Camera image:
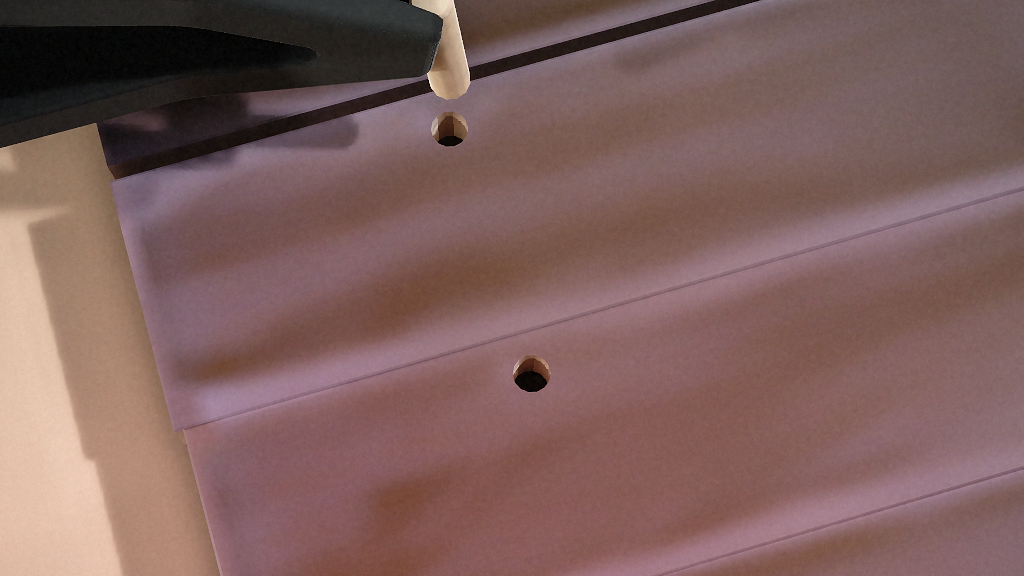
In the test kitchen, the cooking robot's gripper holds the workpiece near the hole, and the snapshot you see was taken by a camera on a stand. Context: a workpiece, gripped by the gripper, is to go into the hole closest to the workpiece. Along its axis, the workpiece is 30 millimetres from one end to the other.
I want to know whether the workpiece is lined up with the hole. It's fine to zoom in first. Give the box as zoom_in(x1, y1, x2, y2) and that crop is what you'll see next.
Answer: zoom_in(370, 20, 540, 190)
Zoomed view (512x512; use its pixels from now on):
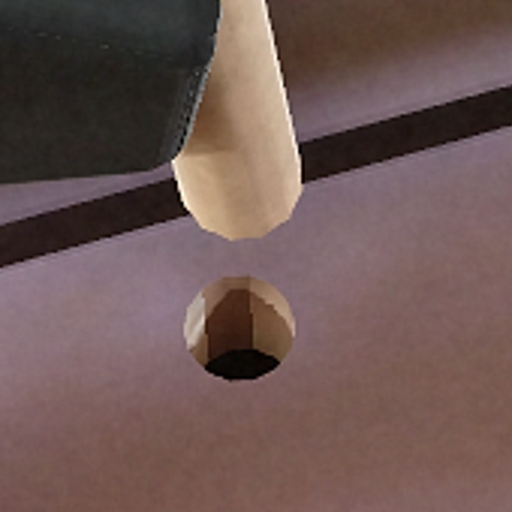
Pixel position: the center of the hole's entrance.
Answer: [239, 328]
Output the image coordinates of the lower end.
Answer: [242, 187]
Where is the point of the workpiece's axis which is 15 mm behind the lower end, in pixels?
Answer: [213, 69]
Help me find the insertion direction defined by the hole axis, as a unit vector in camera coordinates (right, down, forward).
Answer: [-0.01, 0.22, 0.97]
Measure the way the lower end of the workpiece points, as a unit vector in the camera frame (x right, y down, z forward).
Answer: [0.06, 0.25, 0.97]
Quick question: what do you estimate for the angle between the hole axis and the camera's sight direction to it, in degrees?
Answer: 17°
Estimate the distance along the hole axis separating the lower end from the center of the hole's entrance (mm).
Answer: 21.9 mm
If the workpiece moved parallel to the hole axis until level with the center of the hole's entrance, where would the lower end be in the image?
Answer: [251, 327]
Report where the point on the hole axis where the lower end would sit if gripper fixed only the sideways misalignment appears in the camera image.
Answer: [230, 188]
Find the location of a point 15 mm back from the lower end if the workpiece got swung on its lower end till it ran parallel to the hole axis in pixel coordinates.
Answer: [236, 79]
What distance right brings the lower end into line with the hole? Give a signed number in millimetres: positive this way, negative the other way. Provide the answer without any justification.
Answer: -0.6
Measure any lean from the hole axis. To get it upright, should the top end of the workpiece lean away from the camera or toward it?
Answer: toward
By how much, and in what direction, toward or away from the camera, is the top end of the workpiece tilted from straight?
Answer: 2° away from the camera
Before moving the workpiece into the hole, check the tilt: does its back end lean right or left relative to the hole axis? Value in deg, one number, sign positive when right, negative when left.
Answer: -4
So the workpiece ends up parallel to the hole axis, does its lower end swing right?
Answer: no
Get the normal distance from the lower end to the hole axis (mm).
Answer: 0.6 mm
